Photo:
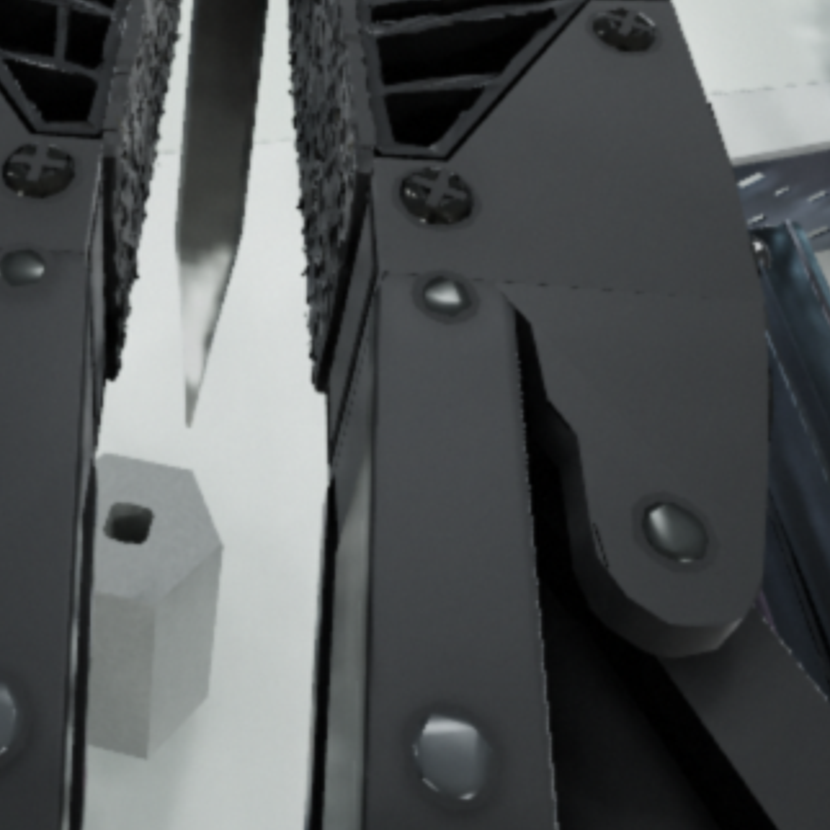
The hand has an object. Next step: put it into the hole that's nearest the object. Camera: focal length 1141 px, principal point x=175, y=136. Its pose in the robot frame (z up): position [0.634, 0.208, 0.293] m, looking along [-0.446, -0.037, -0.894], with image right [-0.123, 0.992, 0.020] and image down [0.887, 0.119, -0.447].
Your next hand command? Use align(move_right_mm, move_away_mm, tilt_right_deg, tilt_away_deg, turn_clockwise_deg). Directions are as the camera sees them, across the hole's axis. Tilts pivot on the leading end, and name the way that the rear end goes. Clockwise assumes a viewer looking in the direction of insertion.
align(-9.8, 3.3, -1, -1, 0)
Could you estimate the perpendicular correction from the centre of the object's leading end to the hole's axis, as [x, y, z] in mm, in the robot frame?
[-2.1, -10.0, -1.7]
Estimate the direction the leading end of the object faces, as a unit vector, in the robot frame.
[0.53, 0.02, -0.85]
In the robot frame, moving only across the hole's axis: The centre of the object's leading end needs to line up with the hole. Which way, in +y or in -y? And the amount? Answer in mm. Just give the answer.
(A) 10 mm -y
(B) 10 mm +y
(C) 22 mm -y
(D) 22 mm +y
A
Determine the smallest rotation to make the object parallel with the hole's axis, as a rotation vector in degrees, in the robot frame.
[1, 1, 0]
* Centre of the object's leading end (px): x=192, y=413
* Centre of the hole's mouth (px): x=128, y=523
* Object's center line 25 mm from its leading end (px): x=203, y=293
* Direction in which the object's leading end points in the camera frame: [-0.06, 0.85, 0.53]
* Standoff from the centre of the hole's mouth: 32 mm
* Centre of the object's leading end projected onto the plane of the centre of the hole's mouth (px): x=182, y=541
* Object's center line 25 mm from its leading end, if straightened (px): x=200, y=294
